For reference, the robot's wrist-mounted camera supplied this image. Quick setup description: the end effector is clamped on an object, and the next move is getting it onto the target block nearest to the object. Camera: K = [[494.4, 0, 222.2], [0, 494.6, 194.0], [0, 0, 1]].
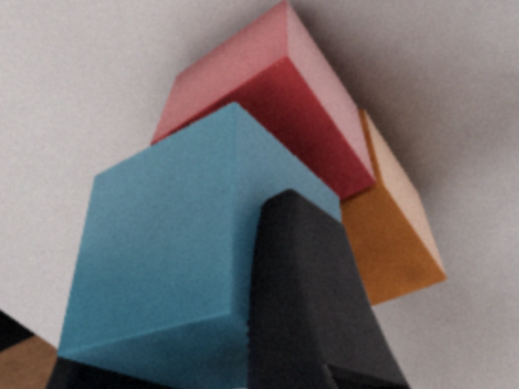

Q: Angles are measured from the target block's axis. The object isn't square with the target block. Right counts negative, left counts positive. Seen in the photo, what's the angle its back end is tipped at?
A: -4°

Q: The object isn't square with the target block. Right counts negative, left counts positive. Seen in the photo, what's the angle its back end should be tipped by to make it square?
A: 4°

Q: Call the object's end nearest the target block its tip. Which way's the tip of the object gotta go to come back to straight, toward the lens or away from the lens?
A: Away

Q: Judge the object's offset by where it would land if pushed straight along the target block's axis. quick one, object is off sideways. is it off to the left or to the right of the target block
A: to the left
